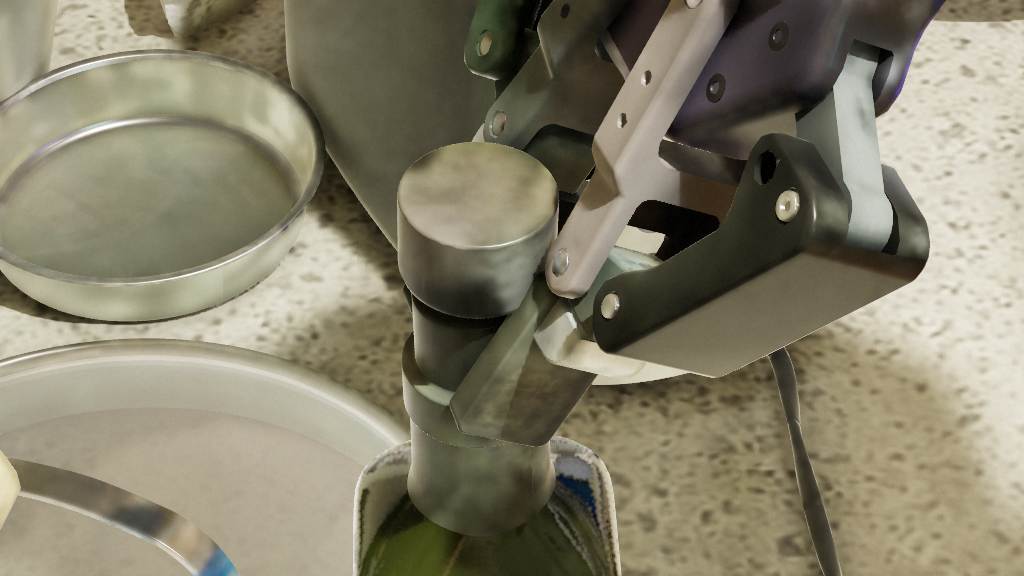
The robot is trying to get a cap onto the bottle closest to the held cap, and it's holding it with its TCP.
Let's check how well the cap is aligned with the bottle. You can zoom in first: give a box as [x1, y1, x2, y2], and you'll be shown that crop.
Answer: [320, 170, 580, 430]
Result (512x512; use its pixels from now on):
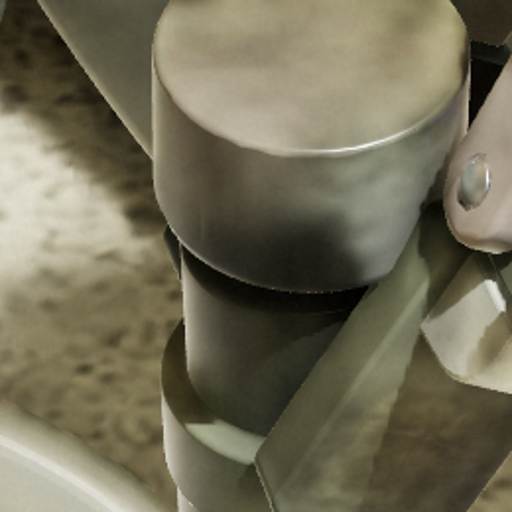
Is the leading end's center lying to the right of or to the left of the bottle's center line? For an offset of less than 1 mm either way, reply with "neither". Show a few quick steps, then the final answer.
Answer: Leading end at (308,190), bottle at (305,230)
Gap along the axis ≈ 5.7 mm
Pushed straight on, it lands at (310,234)
Its miss has a component of 5.0 px to the right
Scale that way ≈ 10.19 px/mm
Offset = 5.0 / 10.19 = 0.5 mm
=> neither
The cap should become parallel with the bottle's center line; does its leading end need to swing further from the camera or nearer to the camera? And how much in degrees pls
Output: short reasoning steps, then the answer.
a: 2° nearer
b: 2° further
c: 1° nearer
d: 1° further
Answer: Leading end at (308,190)
10 mm back along its center line: (310,115)
If it were straight, that would be at (306,113)
The difference has a component of 2.1 px nearer to the camera
At about 6.79 px/mm, that's 2.1 / 6.79 = 0.3 mm
Its top leans asin(0.3 / 10) = 2° that way, so its leading end points further from the camera
=> a
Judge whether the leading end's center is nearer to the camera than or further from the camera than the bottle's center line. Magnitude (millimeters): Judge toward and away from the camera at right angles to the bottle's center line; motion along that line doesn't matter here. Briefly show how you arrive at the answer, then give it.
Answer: Leading end at (308,190), bottle at (305,230)
Gap along the axis ≈ 5.7 mm
Pushed straight on, it lands at (310,234)
Its miss has a component of 3.9 px nearer to the camera
Scale that way ≈ 6.82 px/mm
Offset = 3.9 / 6.82 = 0.6 mm
=> nearer, 0.6 mm
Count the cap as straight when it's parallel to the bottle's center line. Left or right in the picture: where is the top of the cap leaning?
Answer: Right
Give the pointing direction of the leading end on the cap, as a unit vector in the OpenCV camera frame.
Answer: [-0.02, 0.72, 0.69]
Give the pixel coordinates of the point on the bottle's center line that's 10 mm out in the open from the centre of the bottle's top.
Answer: (302,153)
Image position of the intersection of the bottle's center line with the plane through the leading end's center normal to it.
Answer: (303,187)
